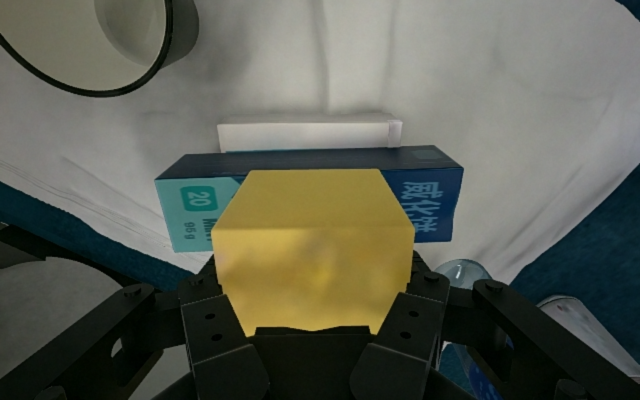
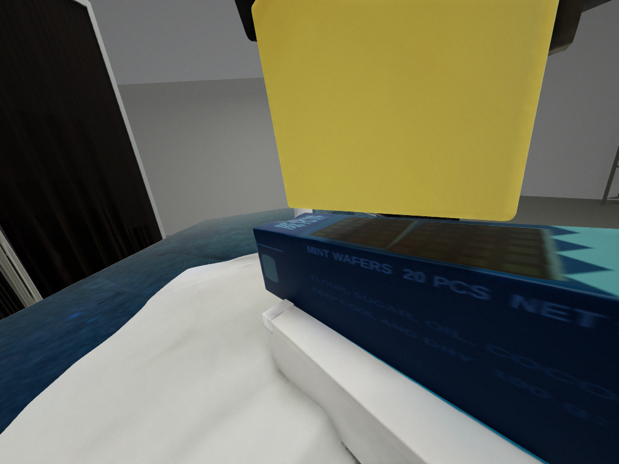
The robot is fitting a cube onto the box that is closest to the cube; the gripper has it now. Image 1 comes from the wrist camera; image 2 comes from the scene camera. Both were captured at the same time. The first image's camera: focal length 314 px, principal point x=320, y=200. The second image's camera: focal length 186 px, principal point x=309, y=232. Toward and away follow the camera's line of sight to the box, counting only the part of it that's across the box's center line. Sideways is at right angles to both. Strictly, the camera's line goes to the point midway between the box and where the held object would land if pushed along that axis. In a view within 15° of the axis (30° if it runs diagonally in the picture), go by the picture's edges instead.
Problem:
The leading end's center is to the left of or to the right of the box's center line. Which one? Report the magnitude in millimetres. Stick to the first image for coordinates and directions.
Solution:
right, 2.2 mm

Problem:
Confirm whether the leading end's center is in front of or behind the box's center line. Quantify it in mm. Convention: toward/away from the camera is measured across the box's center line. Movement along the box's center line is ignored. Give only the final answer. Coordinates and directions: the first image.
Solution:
in front, 0.4 mm

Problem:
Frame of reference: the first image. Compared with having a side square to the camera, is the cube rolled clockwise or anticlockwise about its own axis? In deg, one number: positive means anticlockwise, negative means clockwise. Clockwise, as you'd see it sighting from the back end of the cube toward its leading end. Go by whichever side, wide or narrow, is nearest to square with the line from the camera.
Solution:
1

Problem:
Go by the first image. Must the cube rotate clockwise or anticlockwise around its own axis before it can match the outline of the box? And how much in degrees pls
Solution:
anticlockwise, 1°

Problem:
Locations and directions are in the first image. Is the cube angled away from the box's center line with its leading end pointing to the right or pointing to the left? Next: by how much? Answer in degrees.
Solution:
right, 1°

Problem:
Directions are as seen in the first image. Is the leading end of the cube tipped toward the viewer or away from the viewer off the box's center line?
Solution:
away

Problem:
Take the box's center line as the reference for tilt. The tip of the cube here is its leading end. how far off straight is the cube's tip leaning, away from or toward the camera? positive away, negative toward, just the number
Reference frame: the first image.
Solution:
+4°

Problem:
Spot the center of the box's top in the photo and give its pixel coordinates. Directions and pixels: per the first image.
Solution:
x=311, y=212

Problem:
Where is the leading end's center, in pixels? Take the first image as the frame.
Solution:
x=315, y=226

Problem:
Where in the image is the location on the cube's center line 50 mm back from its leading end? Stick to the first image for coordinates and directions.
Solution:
x=314, y=278

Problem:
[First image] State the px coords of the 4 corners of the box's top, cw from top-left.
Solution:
x=152, y=179, x=465, y=167, x=452, y=242, x=173, y=253

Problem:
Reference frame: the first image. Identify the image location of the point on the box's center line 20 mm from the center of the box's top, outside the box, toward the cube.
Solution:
x=311, y=229

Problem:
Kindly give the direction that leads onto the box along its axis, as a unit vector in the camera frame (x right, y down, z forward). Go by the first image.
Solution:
[-0.02, -0.43, 0.90]

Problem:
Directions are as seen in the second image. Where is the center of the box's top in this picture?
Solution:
x=403, y=231

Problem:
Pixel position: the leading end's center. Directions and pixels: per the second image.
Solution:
x=398, y=191

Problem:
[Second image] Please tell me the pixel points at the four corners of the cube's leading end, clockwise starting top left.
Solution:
x=287, y=209, x=367, y=183, x=519, y=172, x=514, y=224

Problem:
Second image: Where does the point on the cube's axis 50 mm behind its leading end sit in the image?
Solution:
x=397, y=49

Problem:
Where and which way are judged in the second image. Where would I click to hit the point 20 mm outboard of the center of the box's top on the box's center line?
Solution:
x=404, y=186

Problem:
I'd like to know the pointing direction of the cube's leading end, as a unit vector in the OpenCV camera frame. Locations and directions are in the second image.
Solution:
[0.16, 0.93, 0.32]

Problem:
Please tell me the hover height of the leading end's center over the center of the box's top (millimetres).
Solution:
17.9 mm

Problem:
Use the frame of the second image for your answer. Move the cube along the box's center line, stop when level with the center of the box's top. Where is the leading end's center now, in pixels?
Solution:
x=398, y=230

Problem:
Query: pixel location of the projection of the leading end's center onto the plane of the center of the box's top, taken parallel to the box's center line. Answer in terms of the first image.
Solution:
x=314, y=212

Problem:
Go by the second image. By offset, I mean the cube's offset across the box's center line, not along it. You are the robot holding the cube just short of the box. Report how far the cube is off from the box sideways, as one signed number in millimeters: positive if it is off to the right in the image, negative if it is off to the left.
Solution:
-2.2 mm

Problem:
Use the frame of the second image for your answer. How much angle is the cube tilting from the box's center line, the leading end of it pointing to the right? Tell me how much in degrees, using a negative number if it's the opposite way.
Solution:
1
